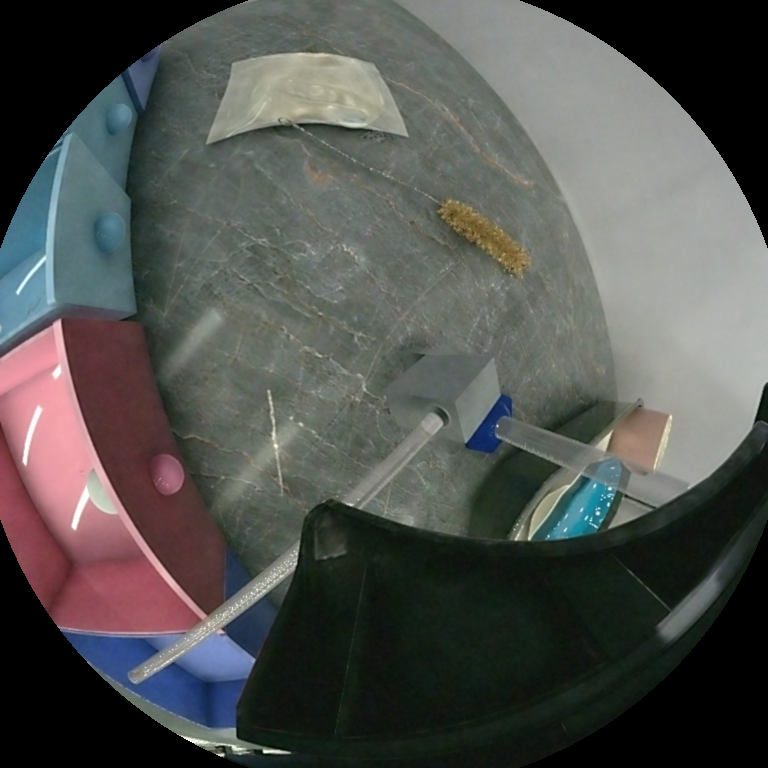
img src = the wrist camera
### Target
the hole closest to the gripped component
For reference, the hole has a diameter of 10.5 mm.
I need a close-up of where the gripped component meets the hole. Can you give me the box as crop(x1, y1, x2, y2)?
crop(380, 380, 480, 480)
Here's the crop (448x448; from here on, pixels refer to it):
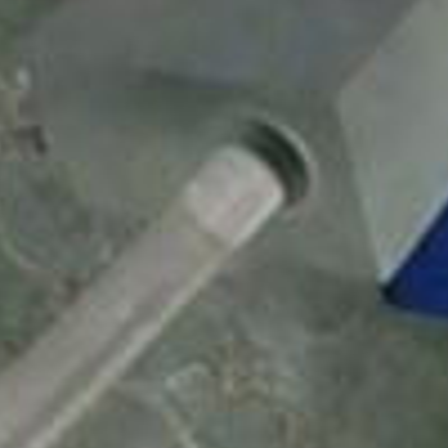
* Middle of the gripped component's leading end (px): [251, 175]
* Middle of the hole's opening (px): [261, 162]
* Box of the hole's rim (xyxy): [214, 114, 310, 208]
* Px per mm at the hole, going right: 11.0
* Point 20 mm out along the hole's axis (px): [126, 305]
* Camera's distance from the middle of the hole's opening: 11.5 cm
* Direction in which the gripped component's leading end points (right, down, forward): [0.69, -0.62, 0.37]
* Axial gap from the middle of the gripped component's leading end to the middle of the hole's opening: 0.2 cm
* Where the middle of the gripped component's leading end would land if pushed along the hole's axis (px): [260, 165]
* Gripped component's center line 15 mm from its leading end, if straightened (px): [151, 282]
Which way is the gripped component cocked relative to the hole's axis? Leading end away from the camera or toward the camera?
Toward
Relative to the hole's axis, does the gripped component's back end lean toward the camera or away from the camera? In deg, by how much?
11.1 degrees away
